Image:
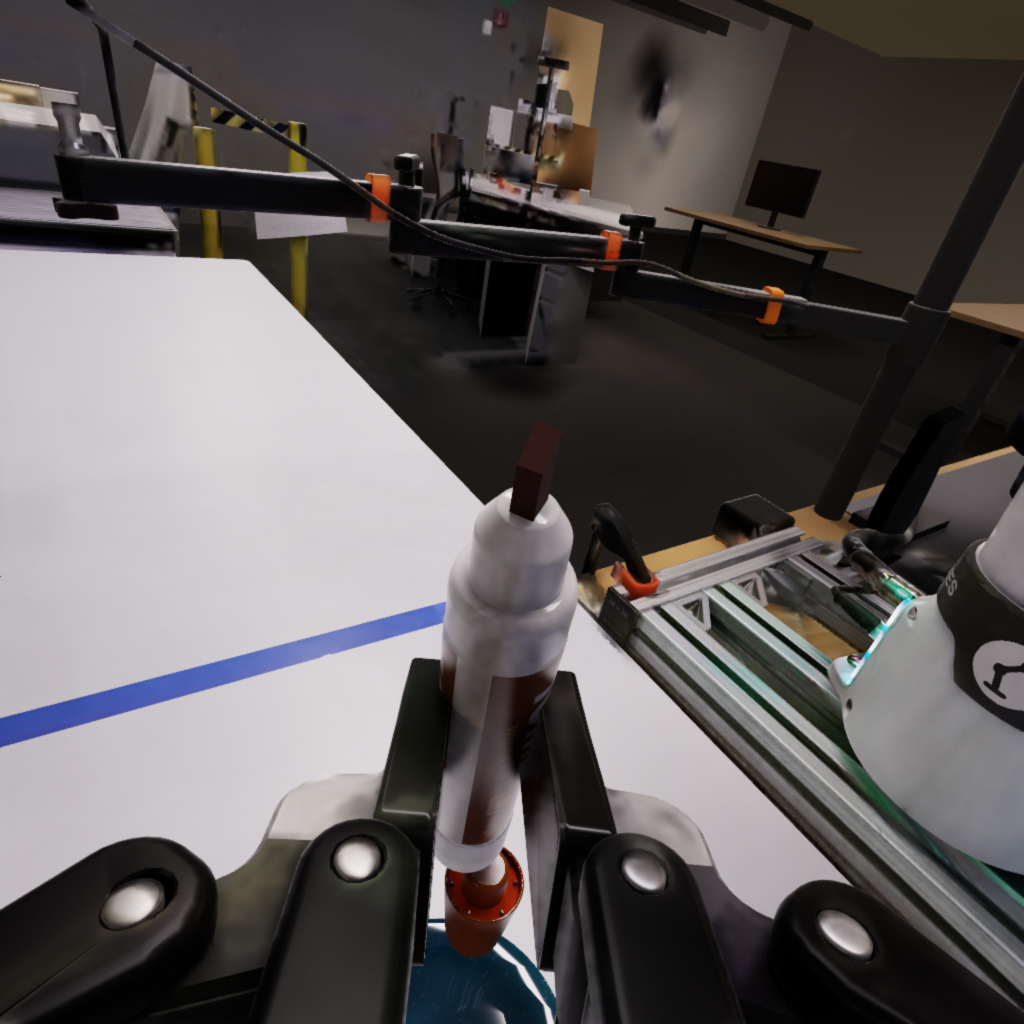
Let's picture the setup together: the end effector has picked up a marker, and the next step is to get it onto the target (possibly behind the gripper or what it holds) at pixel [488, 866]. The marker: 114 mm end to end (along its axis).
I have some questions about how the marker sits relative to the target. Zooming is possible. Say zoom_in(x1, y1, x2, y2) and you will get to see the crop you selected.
zoom_in(370, 660, 630, 920)
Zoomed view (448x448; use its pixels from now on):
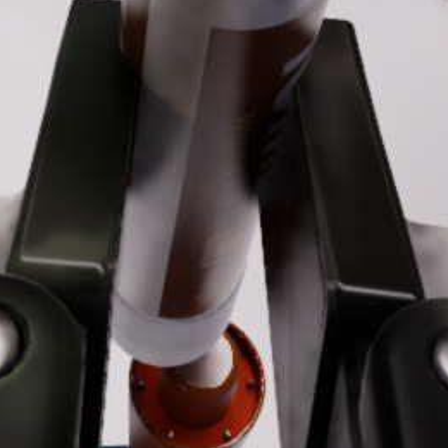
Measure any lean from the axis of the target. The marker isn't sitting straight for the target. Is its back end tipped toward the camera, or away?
Toward
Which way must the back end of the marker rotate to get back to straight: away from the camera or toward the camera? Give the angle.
Away from the camera, 12°
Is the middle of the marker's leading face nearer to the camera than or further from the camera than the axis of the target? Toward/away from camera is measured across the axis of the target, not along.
further
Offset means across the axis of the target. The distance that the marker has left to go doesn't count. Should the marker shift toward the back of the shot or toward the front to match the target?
Toward the front
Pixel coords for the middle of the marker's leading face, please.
(166, 292)
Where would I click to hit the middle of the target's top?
(203, 356)
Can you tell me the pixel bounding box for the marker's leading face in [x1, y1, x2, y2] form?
[98, 224, 233, 367]
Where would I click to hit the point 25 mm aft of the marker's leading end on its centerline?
(181, 216)
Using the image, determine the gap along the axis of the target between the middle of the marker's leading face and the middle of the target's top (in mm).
7.4 mm
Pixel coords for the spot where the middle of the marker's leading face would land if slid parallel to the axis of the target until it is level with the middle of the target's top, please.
(160, 323)
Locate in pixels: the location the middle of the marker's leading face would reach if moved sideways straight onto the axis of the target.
(211, 325)
